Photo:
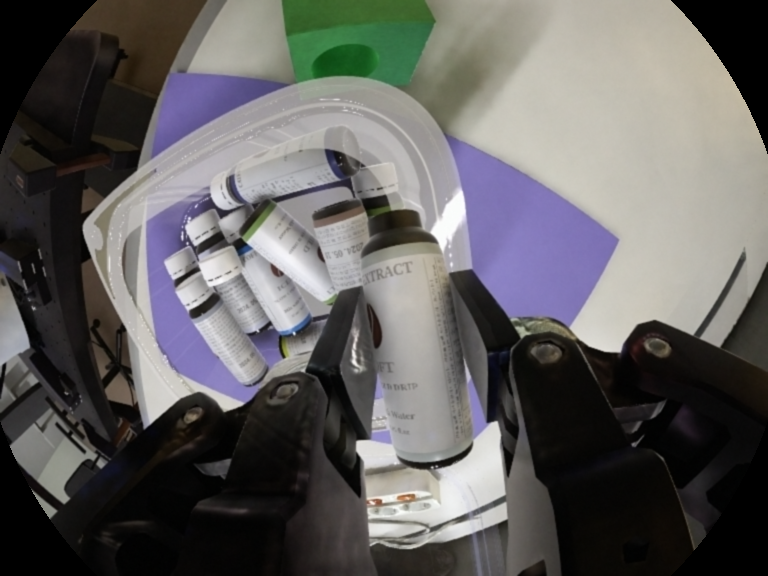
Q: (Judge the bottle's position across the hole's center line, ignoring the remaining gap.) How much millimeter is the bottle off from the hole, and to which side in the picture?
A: 2.8 mm to the right
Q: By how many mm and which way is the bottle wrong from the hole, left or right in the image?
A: 2.8 mm right
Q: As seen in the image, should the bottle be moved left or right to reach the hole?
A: Left
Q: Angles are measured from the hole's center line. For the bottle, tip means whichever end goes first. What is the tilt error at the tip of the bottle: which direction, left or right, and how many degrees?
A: Right, 2.1°
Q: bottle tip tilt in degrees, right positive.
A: 2.1
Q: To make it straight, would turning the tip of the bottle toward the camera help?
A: Yes
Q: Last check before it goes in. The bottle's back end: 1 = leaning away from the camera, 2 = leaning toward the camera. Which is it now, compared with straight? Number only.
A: 2
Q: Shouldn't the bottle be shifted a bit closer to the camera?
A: No
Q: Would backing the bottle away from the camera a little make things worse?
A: No
